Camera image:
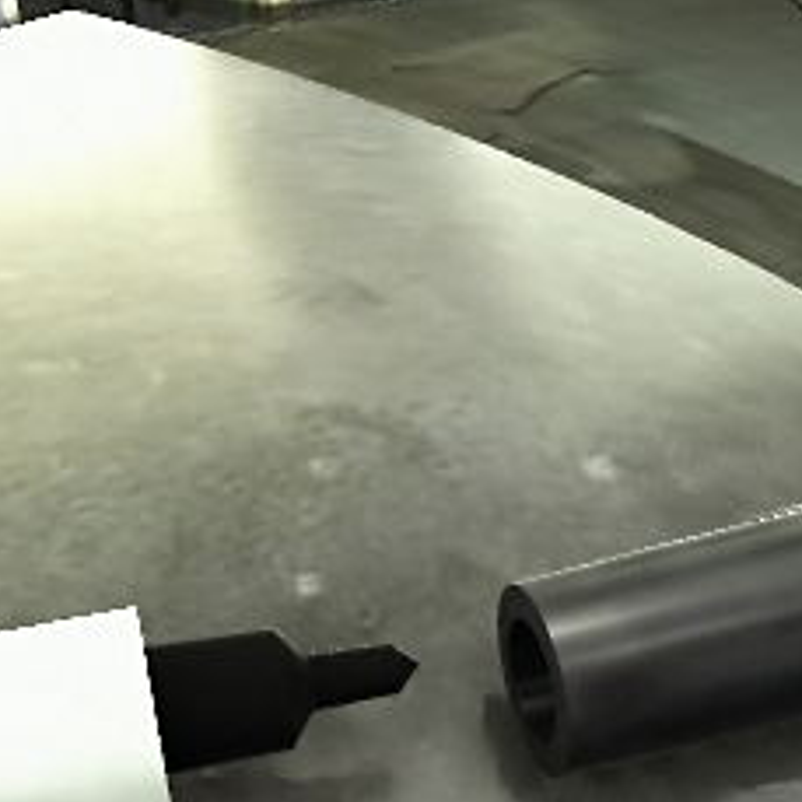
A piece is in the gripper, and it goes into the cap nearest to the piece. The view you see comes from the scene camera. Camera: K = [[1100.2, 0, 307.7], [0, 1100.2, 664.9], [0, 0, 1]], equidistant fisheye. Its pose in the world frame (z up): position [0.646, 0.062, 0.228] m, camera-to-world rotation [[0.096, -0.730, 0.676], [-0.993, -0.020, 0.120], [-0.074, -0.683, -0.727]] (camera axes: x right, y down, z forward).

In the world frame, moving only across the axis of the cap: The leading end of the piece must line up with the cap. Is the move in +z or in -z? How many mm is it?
-z, 3 mm
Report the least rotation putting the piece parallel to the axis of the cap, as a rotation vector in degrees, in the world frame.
[-4, -1, 0]
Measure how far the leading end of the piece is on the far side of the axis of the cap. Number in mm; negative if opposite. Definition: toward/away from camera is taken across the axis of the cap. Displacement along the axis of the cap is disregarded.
-1
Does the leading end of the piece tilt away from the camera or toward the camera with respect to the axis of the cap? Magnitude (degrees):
Away, 3°
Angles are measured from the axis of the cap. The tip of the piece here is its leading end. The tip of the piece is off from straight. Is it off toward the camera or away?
away
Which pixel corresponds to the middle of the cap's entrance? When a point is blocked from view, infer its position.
(531, 681)
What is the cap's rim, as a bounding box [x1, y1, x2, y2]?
[509, 618, 556, 745]
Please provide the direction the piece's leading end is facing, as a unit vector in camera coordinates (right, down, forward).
[0.97, -0.17, 0.15]
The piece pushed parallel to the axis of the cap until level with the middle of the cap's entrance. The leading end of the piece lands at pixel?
(525, 639)
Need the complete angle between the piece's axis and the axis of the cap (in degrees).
4°
